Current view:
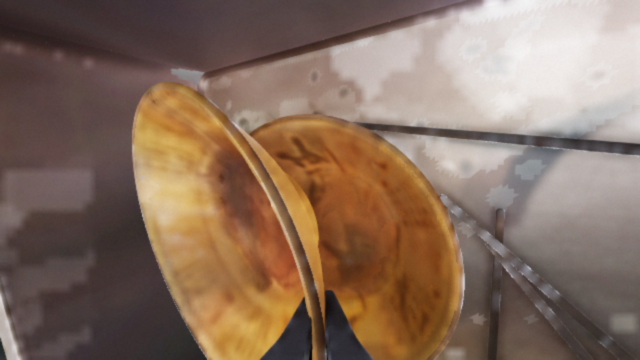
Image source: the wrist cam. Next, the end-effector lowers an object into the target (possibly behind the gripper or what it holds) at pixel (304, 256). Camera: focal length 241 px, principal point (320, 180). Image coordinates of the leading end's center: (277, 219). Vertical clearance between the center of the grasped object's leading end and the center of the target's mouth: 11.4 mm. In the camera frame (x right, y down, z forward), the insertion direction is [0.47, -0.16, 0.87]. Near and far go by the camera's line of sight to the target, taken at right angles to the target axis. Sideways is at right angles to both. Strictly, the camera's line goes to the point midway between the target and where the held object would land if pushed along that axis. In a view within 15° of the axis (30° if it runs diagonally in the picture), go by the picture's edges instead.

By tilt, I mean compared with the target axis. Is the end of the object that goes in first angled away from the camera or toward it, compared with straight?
toward
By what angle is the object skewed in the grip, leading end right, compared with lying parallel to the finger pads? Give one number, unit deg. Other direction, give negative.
38.0
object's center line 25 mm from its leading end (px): (247, 233)
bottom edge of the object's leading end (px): (304, 267)
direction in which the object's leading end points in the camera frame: [0.63, -0.24, 0.74]
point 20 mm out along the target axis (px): (288, 269)
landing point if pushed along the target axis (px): (286, 214)
